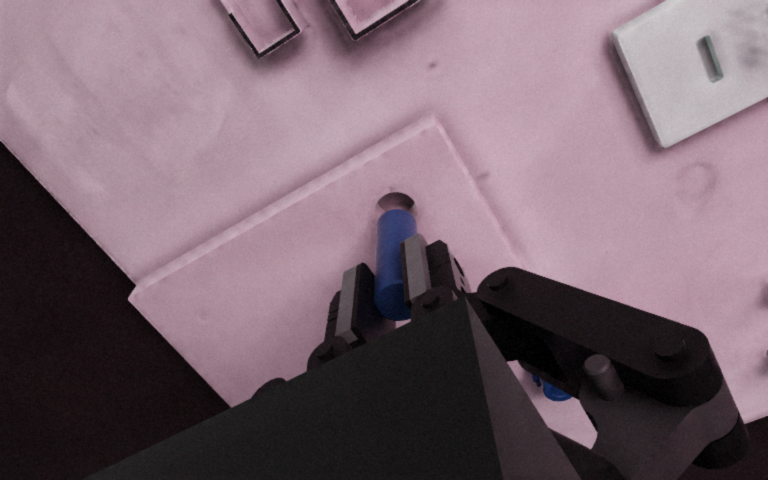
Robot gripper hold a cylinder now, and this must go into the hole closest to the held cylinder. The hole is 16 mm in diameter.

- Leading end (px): x=396, y=226
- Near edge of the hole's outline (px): x=396, y=192
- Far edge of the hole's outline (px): x=395, y=230
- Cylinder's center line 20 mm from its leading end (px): x=397, y=254
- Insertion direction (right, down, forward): [0.02, -0.48, 0.88]
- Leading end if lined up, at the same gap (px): x=395, y=222
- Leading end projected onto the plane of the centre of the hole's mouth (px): x=396, y=216
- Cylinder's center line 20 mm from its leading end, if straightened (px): x=396, y=253

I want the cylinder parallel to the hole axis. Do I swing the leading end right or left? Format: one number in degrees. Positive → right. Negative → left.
1

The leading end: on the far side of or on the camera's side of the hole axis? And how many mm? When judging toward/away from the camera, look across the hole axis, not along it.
1.8 mm to the far side

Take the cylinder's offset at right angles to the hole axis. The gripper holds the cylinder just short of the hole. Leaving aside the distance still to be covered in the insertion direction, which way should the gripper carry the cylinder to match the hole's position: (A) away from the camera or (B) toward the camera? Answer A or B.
B

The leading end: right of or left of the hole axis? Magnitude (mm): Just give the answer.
0.4 mm right

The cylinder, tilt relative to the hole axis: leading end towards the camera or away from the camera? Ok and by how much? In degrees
1° towards

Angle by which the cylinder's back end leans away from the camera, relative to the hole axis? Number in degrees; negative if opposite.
1
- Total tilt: 1°
